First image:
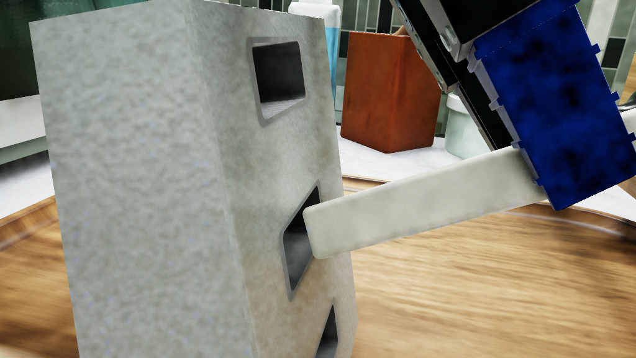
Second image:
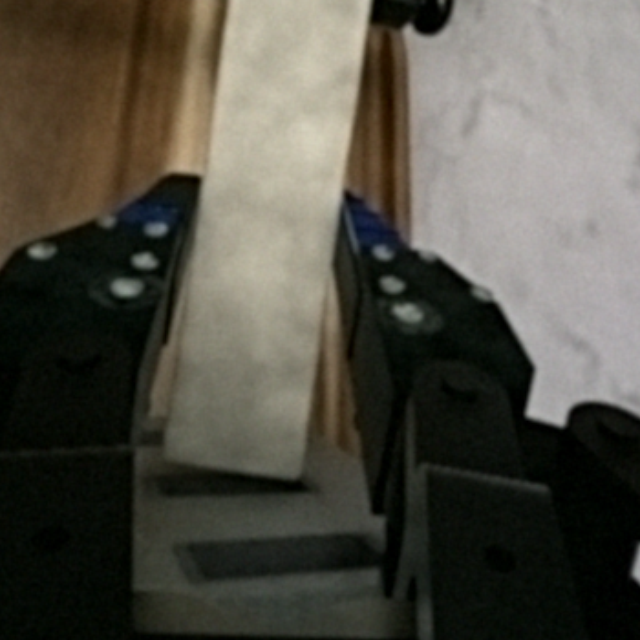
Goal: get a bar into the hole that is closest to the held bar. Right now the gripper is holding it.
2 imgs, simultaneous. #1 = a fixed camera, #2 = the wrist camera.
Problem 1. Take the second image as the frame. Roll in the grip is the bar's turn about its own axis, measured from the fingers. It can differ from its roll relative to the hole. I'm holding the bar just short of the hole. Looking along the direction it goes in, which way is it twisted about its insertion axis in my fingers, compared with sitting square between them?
Clockwise
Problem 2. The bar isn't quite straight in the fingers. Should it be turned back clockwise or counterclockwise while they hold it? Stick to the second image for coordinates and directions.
It should be turned back counterclockwise, 8 degrees.
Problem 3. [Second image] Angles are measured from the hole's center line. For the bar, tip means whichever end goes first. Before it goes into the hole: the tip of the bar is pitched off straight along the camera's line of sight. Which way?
Away from the lens
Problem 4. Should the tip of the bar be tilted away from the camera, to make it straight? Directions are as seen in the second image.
No
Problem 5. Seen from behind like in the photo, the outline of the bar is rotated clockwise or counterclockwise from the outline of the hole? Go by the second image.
clockwise
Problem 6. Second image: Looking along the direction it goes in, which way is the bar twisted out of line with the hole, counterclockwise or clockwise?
It's twisted 22° clockwise out of line.
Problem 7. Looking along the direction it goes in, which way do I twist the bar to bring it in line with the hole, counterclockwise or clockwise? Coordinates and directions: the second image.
Twist it 22° counterclockwise.
